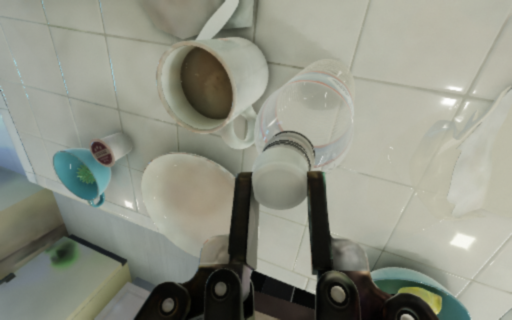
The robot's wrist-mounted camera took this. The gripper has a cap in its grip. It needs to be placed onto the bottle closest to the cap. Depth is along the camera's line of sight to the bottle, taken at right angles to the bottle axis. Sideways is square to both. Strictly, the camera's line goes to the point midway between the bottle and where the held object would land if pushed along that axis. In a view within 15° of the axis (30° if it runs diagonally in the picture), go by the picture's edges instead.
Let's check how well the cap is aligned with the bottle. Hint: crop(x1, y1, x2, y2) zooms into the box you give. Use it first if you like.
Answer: crop(210, 110, 320, 220)
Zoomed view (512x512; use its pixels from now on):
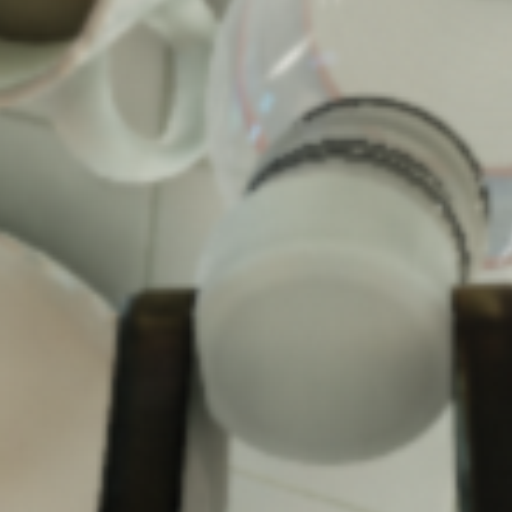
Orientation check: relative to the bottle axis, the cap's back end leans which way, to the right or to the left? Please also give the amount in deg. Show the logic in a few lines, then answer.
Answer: Leading end at [325, 286]
10 mm back along its center line: [322, 348]
If it were straight, that would be at [297, 339]
The difference has a component of 26.5 px to the right
At about 10.94 px/mm, that's 26.5 / 10.94 = 2.4 mm
Its back end leans asin(2.4 / 10) = 14° that way, so its leading end points to the left
Answer: right, 14°
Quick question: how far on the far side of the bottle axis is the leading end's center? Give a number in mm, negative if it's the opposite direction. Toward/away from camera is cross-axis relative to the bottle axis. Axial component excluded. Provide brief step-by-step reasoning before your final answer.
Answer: Leading end at [325, 286], bottle at [336, 274]
Gap along the axis ≈ 5.2 mm
Pushed straight on, it lands at [338, 261]
Its miss has a component of 12.0 px nearer to the camera
Scale that way ≈ 8.19 px/mm
Offset = 12.0 / 8.19 = 1.5 mm
Answer: -1.5
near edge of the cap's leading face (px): [380, 182]
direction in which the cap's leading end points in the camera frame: [0.11, -0.53, 0.84]
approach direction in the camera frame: [0.34, -0.45, 0.83]
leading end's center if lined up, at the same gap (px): [323, 299]
